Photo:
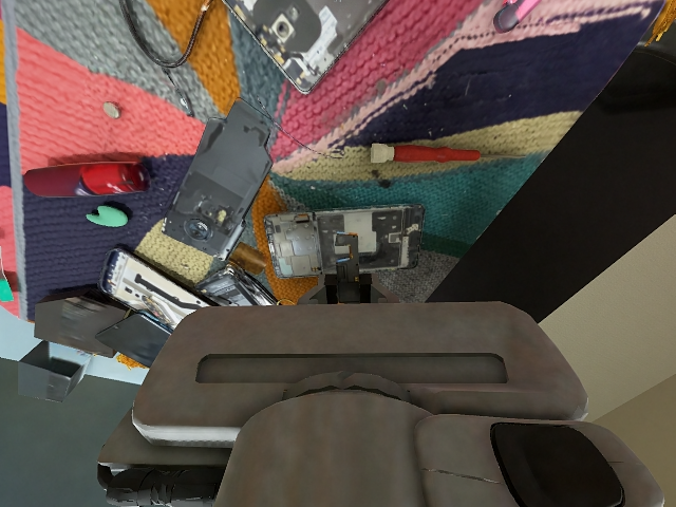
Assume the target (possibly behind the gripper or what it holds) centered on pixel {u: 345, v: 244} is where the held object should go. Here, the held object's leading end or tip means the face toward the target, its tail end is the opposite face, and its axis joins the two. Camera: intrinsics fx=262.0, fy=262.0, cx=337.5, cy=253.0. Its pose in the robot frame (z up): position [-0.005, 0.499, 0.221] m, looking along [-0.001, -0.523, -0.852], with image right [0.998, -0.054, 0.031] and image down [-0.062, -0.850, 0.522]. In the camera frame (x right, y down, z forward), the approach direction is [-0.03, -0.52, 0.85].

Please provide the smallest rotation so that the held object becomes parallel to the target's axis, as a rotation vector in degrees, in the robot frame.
[1, 3, 0]
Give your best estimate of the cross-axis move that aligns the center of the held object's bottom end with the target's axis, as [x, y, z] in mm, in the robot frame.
[1.0, -12.8, 0.0]
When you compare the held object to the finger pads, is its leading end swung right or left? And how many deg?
Can't tell exactly from this view: somewhere between 14.0° left and 49.0° right. I'd look again from closer, or from another side.
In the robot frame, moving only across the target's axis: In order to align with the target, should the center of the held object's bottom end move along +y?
no
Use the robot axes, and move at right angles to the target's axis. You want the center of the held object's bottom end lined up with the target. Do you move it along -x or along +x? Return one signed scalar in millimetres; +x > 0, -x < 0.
1.0
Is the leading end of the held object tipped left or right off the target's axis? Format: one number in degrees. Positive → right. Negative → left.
3.2
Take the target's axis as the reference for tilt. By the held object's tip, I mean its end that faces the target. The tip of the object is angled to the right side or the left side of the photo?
It is angled to the right side.
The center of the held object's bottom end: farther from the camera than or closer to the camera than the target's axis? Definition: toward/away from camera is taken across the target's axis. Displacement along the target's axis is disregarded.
closer
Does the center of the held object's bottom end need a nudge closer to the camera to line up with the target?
no
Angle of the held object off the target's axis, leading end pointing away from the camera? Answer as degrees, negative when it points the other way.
0.8
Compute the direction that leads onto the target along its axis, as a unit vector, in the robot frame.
[0.00, 0.00, -1.00]
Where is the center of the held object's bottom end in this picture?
(348, 270)
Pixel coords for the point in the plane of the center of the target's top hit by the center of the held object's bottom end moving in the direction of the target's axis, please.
(344, 233)
